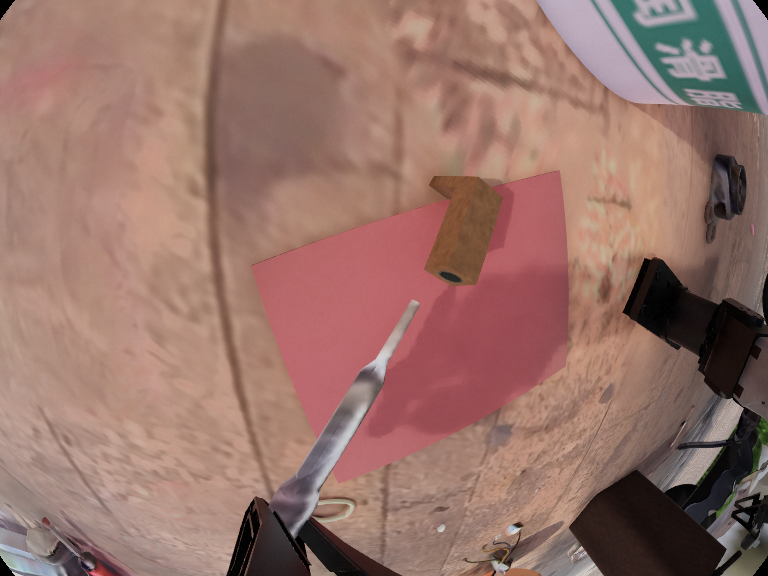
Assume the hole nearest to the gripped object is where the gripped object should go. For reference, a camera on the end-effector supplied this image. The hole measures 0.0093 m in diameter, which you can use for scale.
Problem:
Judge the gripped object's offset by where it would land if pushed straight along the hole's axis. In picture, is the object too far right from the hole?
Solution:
No
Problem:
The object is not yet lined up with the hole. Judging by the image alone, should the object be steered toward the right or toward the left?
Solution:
Toward the right
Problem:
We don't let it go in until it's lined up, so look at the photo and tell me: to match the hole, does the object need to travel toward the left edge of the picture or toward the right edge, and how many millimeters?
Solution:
Toward the right edge, 9.7 mm
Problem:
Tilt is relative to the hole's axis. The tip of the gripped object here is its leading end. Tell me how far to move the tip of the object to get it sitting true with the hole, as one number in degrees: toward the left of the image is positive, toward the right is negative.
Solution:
7.9°
